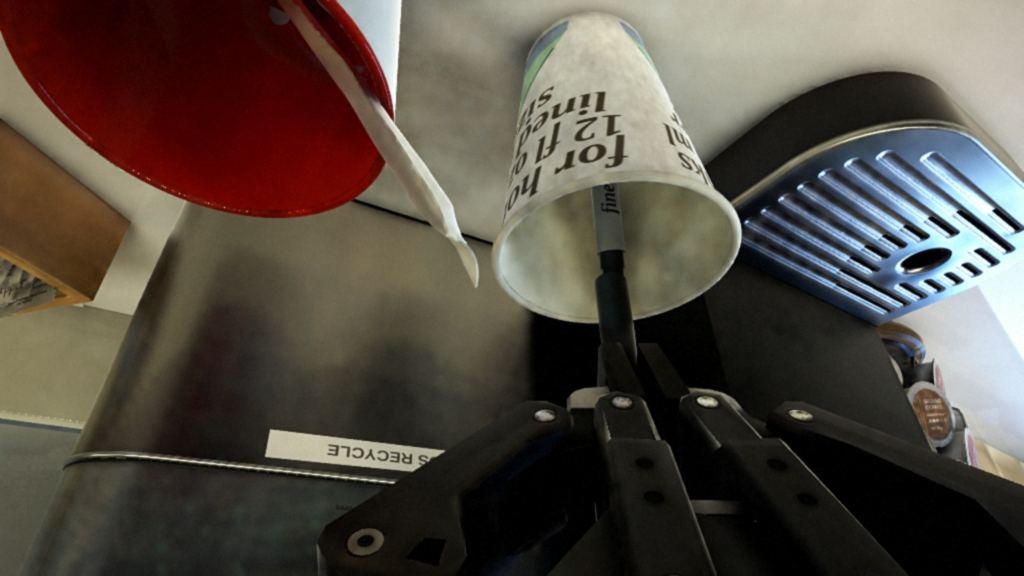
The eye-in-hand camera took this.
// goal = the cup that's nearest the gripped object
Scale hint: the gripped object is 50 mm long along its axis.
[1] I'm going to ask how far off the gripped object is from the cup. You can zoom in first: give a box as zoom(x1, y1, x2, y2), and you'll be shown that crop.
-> zoom(390, 50, 820, 480)
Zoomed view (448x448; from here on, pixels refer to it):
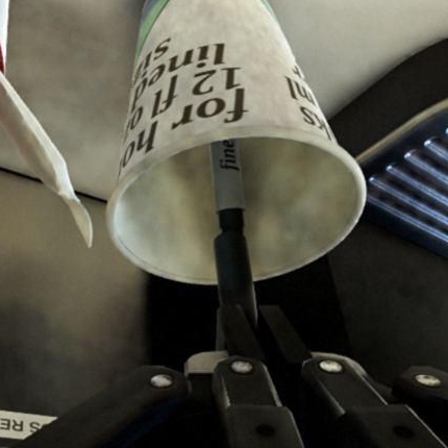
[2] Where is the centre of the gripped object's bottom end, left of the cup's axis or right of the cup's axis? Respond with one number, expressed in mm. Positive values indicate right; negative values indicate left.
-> -2
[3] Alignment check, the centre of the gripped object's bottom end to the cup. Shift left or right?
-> right
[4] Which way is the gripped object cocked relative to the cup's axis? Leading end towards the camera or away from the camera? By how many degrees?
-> 8° away
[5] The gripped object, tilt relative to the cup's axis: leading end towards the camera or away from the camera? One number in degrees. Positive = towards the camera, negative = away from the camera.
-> -8
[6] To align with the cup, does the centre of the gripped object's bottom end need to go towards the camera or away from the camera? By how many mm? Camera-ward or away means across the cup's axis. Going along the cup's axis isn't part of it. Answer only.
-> 6 mm towards
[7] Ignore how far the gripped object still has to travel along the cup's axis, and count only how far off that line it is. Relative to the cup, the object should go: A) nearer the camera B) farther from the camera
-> A
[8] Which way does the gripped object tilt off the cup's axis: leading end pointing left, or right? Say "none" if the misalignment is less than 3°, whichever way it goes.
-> none
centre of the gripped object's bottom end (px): (229, 242)
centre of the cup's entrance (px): (232, 223)
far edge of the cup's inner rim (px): (240, 281)
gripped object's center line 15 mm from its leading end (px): (234, 275)
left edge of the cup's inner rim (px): (116, 240)
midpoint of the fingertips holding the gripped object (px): (243, 337)
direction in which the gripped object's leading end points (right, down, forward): [0.02, -0.75, 0.66]
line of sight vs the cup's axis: 55°
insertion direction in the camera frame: [-0.01, -0.83, 0.55]
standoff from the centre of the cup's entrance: 4 mm
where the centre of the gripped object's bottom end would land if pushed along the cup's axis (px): (228, 233)
